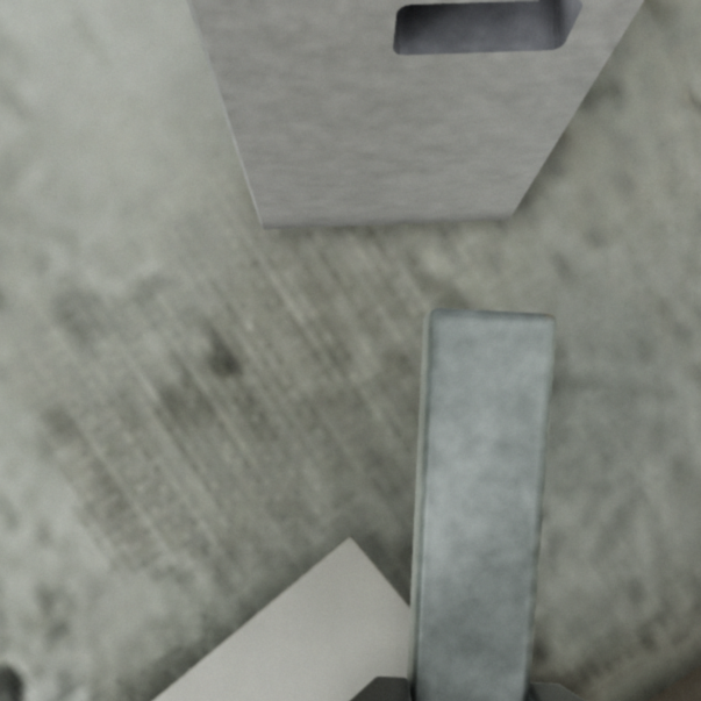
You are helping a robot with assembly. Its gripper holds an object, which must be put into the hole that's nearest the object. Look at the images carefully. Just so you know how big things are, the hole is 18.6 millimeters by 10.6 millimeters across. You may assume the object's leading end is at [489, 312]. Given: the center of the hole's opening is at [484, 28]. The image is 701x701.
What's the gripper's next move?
Tilt the object's tail end 5 degrees right and 4 degrees to the near side, pivoting on its leading end. Roll it 4 degrees counterclockwise, as seen from its tail end. Move the object 2.2 mm to the near side. Then push it straight in.
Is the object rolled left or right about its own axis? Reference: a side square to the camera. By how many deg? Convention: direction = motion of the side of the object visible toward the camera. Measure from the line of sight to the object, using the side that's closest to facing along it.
13 degrees right
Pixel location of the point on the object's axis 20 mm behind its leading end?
[478, 495]
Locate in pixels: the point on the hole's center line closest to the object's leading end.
[492, 308]
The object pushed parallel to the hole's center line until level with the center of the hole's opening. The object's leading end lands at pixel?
[481, 39]
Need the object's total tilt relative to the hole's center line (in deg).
6
